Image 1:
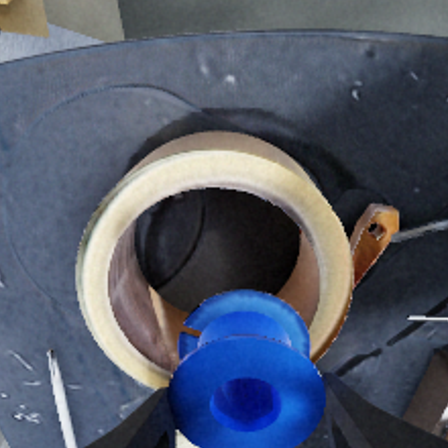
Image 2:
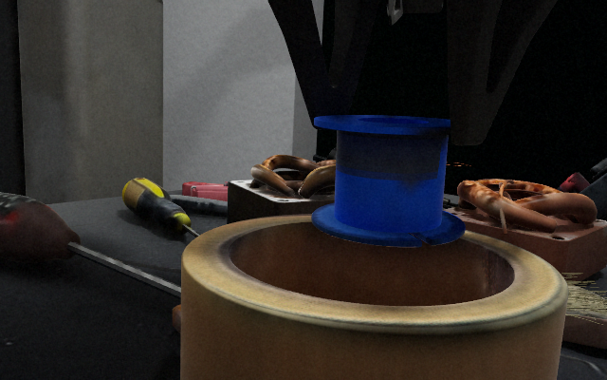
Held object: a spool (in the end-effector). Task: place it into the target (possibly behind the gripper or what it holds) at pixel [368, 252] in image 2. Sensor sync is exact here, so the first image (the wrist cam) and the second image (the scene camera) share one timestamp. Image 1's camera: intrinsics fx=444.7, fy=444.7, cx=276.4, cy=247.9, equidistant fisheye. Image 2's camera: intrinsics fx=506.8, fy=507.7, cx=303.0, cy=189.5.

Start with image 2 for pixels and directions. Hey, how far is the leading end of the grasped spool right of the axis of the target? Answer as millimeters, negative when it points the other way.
4.9
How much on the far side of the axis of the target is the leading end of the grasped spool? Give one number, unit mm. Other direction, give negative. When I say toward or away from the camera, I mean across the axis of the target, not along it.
24.2
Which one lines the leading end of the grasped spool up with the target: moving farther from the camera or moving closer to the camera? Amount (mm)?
closer, 24.2 mm
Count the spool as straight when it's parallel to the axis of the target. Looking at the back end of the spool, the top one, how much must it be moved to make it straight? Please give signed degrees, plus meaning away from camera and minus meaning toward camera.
+2.7°
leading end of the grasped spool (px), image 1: [244, 349]
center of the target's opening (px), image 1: [212, 294]
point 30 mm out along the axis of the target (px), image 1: [208, 340]
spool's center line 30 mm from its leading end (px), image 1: [245, 398]
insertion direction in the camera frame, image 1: [-0.09, -0.37, 0.92]
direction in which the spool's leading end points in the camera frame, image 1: [-0.08, -0.33, 0.94]
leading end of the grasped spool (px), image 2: [386, 223]
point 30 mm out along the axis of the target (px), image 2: [375, 149]
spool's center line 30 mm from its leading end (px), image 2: [392, 133]
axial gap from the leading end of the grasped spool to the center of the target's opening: 3.6 mm
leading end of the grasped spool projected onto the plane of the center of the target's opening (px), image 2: [385, 233]
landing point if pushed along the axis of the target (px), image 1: [244, 343]
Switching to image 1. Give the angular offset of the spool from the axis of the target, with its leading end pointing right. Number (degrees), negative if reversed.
1.2
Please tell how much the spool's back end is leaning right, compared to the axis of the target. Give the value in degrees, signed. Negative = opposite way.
-1.2
